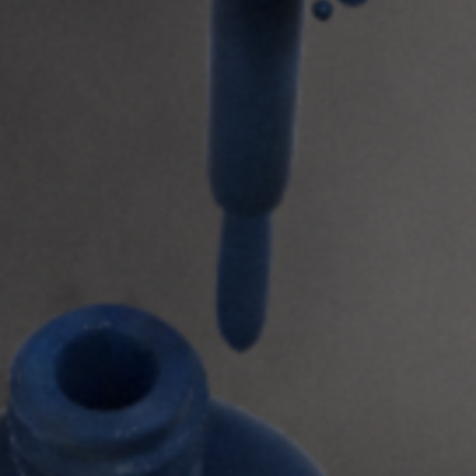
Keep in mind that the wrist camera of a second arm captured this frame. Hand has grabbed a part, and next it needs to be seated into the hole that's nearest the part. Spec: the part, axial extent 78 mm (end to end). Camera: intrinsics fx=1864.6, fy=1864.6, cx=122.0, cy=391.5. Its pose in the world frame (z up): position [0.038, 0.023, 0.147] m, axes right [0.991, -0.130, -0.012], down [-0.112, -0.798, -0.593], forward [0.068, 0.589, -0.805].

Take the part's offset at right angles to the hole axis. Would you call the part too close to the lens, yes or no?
No
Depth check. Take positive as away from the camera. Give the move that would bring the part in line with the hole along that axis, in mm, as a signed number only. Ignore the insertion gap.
-0.8
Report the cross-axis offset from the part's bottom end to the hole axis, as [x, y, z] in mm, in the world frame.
[-8.3, 0.5, 0.0]
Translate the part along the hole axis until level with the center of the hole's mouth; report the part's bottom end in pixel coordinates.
(239, 360)
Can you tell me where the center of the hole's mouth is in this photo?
(105, 368)
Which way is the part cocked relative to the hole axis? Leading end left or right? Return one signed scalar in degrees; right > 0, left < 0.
0
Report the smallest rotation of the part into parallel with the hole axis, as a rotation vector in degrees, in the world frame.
[1, 0, 0]
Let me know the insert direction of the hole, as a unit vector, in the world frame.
[0.00, 0.00, -1.00]
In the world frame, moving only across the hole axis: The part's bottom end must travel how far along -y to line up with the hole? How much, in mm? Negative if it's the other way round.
-0.5
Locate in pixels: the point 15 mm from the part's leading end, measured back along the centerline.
(249, 170)
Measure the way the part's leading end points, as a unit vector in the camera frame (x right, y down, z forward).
[0.02, 0.61, 0.79]
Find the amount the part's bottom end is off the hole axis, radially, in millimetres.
8.3
